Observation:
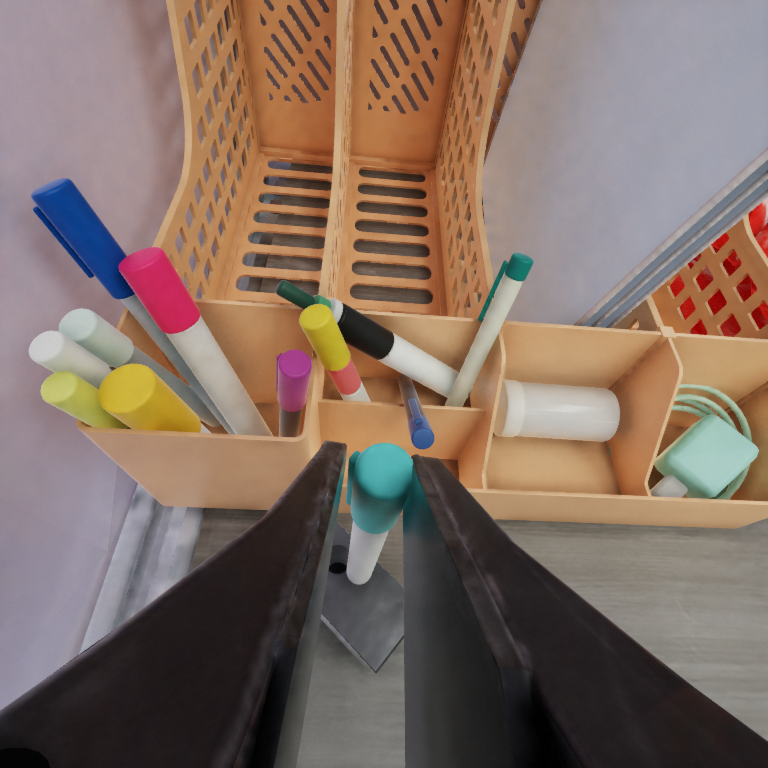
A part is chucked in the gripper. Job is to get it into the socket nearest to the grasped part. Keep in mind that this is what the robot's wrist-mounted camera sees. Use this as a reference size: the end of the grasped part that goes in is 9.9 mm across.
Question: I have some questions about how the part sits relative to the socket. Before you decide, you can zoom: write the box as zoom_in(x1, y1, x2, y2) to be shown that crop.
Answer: zoom_in(290, 510, 410, 630)
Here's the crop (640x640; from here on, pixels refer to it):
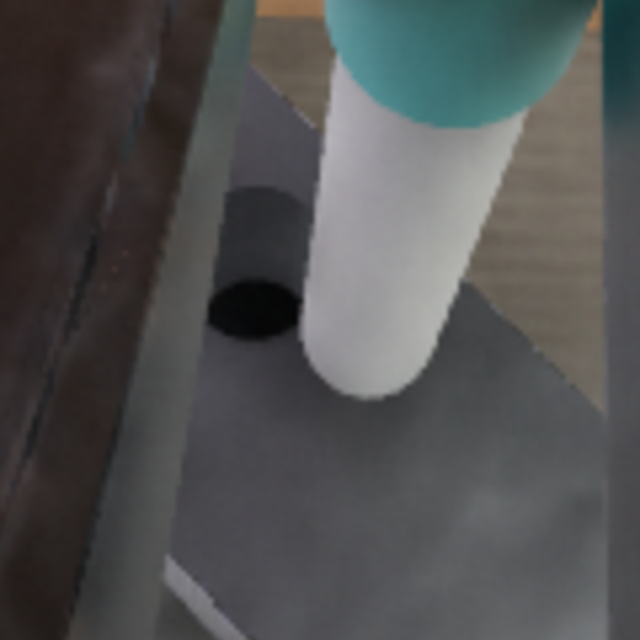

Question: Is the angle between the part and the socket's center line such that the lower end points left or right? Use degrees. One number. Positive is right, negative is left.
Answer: 0

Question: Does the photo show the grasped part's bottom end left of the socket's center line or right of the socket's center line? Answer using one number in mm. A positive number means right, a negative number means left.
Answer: 9

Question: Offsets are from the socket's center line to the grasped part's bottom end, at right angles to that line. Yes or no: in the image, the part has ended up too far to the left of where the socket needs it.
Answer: No

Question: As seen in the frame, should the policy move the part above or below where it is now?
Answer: Above

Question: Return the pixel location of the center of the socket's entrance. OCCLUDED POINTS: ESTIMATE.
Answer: (255, 262)

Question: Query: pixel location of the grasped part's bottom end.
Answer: (368, 327)

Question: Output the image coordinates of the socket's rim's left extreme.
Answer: (181, 260)

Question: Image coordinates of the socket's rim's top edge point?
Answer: (259, 185)

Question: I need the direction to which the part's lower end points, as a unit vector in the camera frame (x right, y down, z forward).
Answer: [-0.10, 0.54, 0.84]

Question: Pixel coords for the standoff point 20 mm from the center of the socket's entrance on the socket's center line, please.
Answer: (256, 205)

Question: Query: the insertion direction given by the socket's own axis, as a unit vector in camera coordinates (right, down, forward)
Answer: [-0.09, 0.53, 0.84]

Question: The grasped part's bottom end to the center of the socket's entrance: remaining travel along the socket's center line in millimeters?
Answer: Hard to tell when looking along the axis: probably 0 to 8 mm. A side view would settle it.

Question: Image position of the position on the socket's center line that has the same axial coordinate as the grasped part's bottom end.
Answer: (255, 248)
